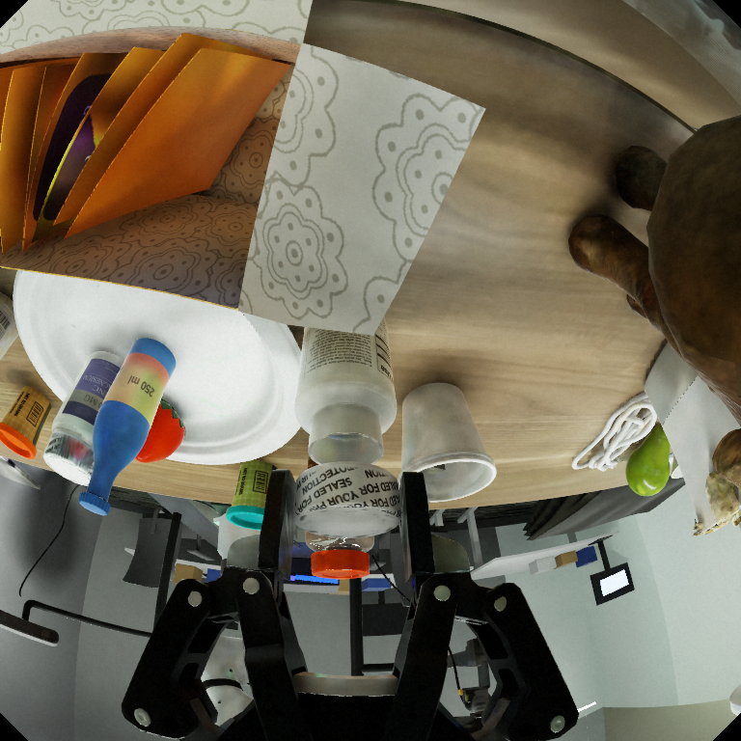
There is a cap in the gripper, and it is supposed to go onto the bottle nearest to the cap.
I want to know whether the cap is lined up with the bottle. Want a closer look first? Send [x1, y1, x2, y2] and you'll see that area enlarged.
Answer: [260, 410, 450, 600]
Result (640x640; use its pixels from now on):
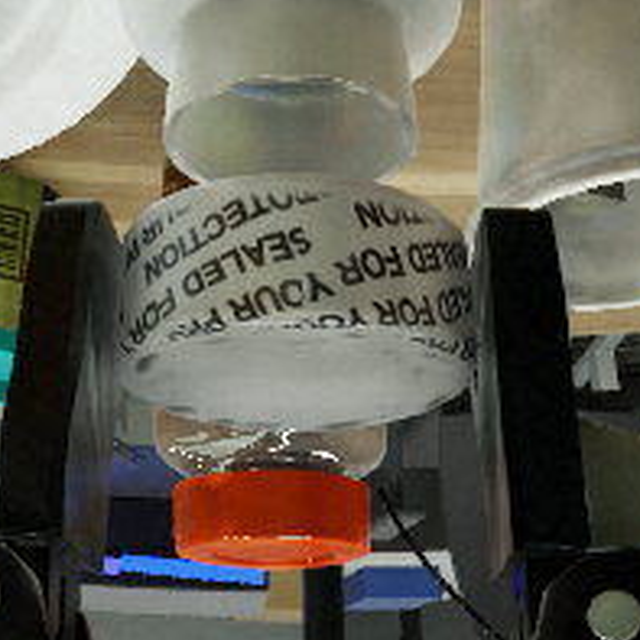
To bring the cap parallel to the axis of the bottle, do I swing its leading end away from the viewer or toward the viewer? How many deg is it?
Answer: 1° toward
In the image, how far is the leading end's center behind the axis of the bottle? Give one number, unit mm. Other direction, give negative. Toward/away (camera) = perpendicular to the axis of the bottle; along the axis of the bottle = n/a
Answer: -2.2
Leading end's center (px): (295, 247)
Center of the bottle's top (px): (290, 145)
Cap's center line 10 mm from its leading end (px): (295, 328)
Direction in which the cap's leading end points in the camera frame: [-0.04, -0.72, 0.70]
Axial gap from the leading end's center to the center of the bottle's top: 14.8 mm
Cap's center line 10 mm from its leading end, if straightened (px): (296, 328)
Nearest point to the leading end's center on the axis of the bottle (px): (292, 255)
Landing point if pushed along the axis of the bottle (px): (293, 136)
